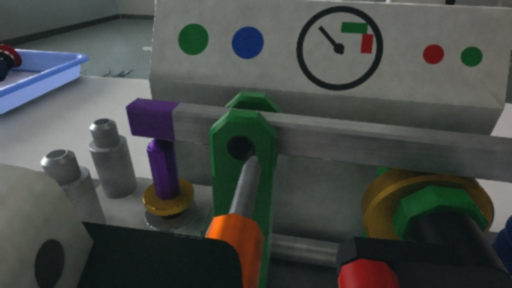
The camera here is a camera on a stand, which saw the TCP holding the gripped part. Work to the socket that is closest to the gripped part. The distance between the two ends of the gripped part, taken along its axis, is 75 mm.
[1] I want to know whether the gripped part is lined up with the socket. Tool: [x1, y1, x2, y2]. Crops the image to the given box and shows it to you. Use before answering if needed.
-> [190, 120, 300, 230]
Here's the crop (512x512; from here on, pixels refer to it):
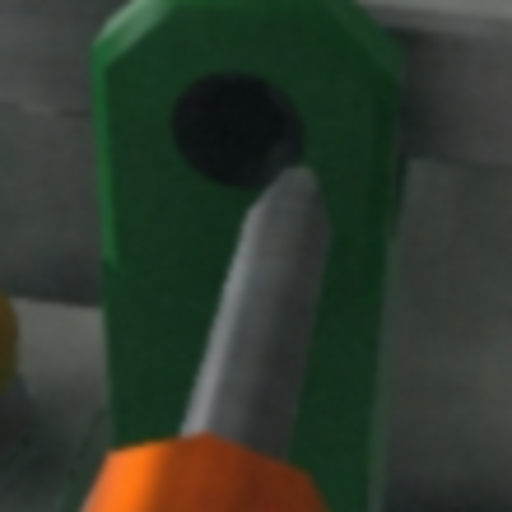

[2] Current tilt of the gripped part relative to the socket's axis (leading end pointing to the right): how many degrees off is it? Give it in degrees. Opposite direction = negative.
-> -2

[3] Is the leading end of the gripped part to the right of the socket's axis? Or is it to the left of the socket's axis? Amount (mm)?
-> right, 5.7 mm

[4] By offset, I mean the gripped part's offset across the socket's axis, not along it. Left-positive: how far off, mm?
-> -5.7 mm

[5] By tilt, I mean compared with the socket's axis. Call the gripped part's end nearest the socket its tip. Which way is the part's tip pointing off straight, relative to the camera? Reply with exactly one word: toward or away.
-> away

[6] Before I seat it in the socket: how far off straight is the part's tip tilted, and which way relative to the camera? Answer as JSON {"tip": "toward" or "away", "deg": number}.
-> {"tip": "away", "deg": 2}

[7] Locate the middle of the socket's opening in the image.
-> [237, 131]

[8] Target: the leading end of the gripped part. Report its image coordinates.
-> [300, 182]

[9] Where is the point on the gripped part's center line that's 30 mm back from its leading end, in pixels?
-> [223, 487]

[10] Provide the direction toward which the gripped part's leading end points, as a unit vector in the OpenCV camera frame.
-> [0.13, -0.49, 0.86]

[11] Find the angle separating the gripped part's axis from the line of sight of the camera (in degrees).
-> 34 degrees

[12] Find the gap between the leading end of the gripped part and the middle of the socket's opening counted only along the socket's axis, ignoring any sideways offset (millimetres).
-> 6.1 mm

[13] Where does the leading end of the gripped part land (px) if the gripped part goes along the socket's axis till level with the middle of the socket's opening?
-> [314, 138]
